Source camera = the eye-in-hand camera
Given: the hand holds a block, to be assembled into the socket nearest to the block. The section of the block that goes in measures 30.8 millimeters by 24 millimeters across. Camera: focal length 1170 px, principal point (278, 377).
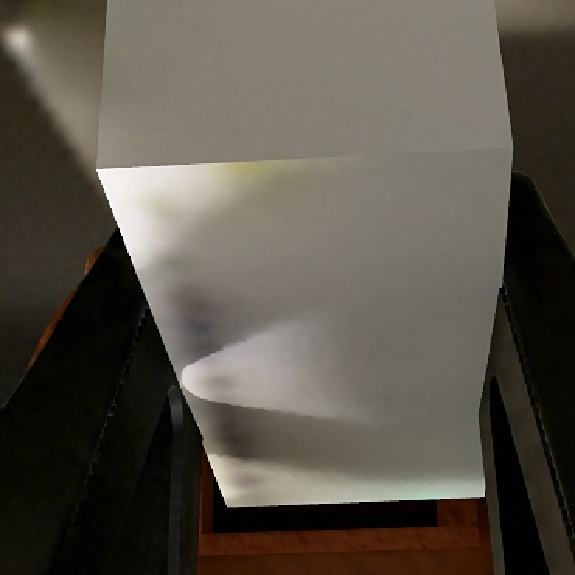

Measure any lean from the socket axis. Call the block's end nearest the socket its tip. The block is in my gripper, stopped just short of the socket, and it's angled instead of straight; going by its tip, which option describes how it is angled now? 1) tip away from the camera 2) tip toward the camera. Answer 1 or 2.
2
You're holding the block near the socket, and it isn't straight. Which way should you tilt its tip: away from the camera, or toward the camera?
away
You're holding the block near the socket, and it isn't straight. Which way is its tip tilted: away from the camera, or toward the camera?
toward
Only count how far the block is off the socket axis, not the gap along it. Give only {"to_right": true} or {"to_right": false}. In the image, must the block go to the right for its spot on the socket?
{"to_right": false}
